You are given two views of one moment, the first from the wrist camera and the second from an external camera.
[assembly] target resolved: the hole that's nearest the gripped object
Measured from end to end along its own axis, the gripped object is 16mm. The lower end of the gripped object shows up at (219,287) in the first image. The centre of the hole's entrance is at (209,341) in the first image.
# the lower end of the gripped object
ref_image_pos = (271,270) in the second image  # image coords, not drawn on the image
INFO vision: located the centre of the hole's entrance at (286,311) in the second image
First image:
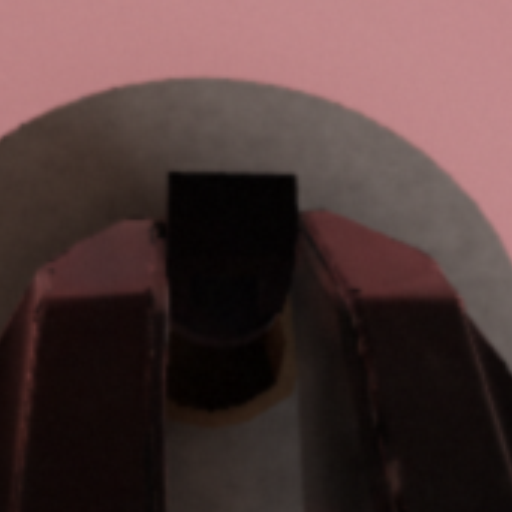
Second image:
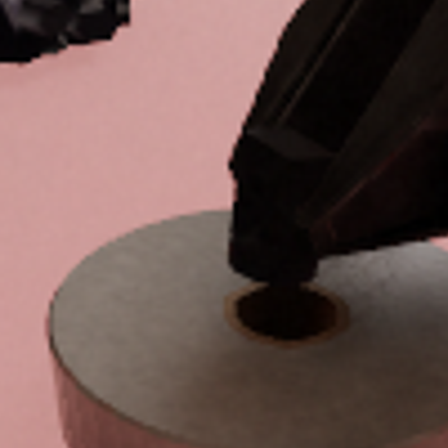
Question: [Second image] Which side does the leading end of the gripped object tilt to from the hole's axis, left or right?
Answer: left
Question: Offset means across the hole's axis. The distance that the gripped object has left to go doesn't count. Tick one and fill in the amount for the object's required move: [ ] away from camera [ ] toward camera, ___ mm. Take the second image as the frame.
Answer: Away from camera, 1 mm
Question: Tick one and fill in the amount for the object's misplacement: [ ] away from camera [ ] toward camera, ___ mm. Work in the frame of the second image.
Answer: Toward camera, 1 mm
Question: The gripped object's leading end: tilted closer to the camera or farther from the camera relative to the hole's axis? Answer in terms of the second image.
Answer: closer
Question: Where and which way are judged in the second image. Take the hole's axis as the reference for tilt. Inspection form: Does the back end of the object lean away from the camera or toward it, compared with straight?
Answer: The back end leans 6° away from the camera.
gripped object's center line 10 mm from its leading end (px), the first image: (227,244)
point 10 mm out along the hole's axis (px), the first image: (214,288)
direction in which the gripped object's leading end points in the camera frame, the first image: [0.02, 0.49, 0.87]
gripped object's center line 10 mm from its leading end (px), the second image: (282,192)
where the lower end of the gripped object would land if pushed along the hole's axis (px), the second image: (270,313)
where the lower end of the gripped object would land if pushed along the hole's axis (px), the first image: (216,320)
